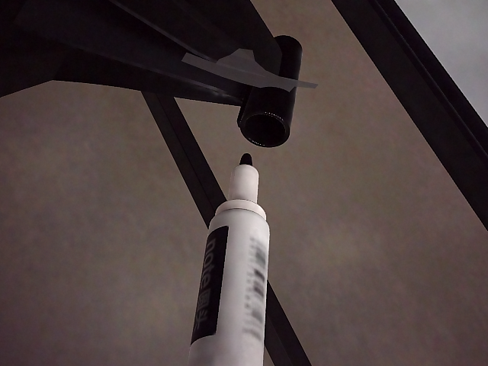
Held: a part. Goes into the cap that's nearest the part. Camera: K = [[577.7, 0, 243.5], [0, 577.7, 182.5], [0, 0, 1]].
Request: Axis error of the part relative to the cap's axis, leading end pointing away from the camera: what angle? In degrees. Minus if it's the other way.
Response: +7
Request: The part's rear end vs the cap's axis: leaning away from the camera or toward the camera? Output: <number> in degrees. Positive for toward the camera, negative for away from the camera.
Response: +7
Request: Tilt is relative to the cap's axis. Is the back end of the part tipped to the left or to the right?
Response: right
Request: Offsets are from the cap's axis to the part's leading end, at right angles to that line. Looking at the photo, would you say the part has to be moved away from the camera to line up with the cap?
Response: No
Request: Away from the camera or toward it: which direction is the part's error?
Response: Away from the camera.
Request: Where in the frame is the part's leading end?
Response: (247, 154)
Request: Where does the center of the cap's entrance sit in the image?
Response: (264, 130)
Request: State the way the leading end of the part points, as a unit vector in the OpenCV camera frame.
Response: [0.07, -0.71, 0.70]
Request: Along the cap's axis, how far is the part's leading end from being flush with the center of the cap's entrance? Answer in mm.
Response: 7.2 mm
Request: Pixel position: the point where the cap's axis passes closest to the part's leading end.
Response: (259, 149)
